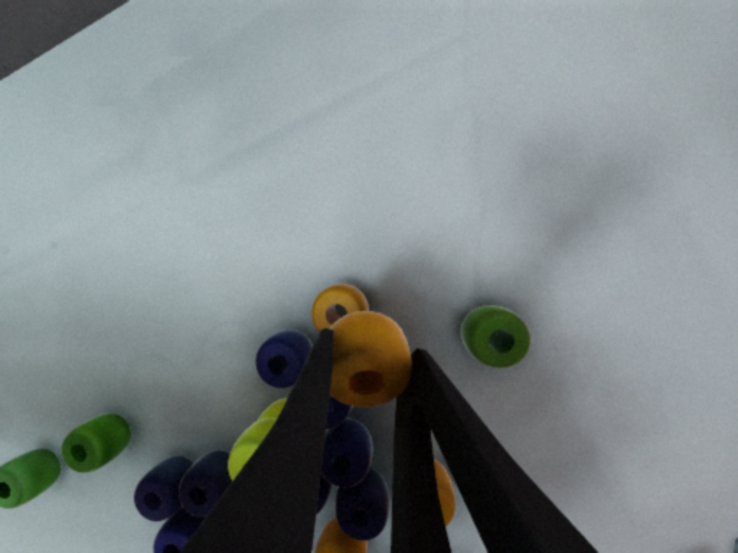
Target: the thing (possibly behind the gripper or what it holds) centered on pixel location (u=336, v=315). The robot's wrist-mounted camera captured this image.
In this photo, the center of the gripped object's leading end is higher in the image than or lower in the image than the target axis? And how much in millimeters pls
1.6 mm lower

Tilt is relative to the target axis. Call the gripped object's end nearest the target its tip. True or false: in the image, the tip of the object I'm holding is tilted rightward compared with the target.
False

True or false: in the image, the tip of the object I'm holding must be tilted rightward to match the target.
True

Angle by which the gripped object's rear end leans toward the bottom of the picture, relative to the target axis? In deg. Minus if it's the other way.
+26.5
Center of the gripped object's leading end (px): [364, 337]
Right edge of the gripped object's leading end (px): [400, 334]
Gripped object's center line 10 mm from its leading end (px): [365, 359]
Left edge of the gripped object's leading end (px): [328, 340]
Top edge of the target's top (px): [336, 288]
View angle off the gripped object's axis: 43.8°
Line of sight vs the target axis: 18.5°
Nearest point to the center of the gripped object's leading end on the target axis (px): [317, 331]
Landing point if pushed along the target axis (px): [372, 319]
